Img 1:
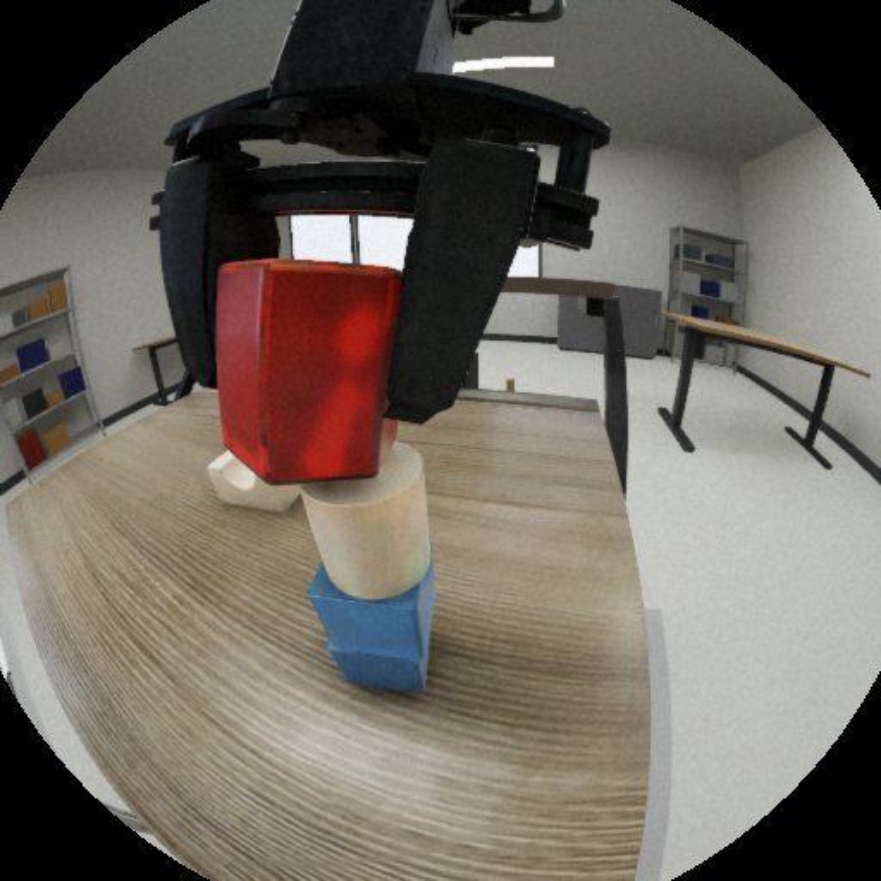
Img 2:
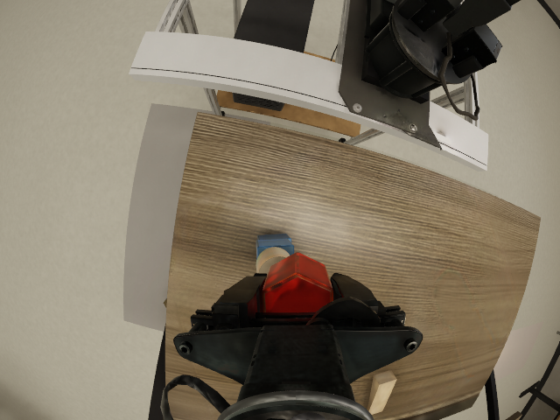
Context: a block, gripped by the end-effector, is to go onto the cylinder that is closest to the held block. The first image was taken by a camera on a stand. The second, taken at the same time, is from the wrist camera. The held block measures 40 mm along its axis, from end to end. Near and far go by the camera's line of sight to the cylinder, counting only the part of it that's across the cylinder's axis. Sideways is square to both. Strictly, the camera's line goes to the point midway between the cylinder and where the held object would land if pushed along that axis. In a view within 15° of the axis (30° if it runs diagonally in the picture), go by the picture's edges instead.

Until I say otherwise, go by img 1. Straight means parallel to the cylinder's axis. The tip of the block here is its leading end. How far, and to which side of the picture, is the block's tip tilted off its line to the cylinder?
11° to the left

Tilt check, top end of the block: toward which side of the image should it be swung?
Left

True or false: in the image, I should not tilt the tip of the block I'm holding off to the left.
True

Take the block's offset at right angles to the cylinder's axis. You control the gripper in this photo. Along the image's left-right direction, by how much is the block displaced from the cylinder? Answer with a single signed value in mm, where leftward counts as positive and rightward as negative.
+9.9 mm

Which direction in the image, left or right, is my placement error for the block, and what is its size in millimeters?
Left, 9.9 mm

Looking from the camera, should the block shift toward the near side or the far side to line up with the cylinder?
Near side

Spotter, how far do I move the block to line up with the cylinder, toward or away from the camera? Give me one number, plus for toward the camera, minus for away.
+6.9 mm
